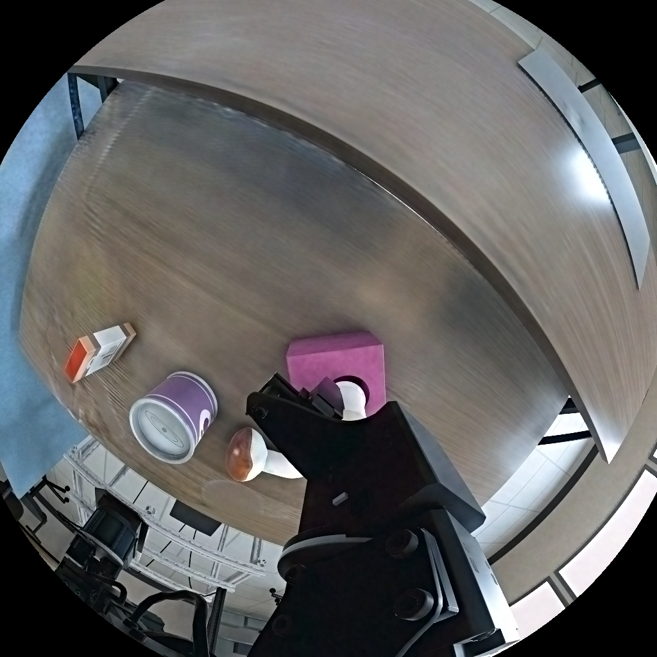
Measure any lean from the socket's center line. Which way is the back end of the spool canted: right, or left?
It's canted left.
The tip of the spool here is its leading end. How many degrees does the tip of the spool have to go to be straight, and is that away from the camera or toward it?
6.9°, toward the camera
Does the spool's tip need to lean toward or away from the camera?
It needs to lean toward the camera.
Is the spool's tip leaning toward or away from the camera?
It's leaning away from the camera.
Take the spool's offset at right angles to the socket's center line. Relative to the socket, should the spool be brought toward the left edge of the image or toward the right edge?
It should be brought toward the right edge.
